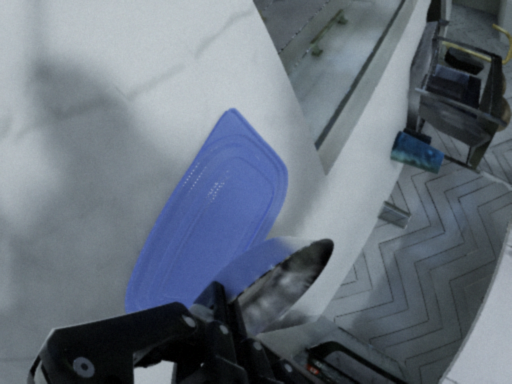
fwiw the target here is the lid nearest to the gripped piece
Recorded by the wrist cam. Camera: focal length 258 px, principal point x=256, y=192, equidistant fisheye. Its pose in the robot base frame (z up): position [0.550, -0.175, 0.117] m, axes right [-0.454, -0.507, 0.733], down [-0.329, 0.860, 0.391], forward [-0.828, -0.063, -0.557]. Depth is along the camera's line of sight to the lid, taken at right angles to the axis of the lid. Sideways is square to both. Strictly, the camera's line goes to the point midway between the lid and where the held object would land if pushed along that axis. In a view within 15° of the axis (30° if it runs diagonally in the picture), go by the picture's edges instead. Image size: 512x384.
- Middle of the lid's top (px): x=217, y=245
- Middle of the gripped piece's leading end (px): x=244, y=281
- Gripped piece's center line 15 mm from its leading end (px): x=256, y=295
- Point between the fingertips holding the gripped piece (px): x=214, y=297
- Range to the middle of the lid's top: 19.0 cm
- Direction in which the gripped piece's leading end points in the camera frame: [-0.62, -0.57, 0.54]
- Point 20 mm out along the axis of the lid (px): x=236, y=260
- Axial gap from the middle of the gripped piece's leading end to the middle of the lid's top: 2.25 cm
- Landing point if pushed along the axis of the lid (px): x=224, y=265
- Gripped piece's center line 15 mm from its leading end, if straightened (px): x=259, y=292
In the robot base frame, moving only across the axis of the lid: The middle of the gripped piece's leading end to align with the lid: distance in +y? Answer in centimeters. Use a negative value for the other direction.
-1.52
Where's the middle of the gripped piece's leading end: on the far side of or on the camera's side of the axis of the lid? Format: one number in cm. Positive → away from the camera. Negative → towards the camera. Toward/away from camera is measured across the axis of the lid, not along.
2.60
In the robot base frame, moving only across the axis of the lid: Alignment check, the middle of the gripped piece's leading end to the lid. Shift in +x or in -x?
+x
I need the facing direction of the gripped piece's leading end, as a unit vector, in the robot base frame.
[0.02, -0.21, -0.98]
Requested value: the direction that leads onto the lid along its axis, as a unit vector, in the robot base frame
[0.00, 0.00, -1.00]
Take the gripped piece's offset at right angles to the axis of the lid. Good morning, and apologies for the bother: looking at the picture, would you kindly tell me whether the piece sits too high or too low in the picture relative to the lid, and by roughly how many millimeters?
Too low, by 8.8 mm
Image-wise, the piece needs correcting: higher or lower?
Higher
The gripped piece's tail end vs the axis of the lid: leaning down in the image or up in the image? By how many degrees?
11° down
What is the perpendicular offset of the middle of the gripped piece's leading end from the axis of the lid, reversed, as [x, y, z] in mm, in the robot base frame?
[22.8, -15.2, 0.0]
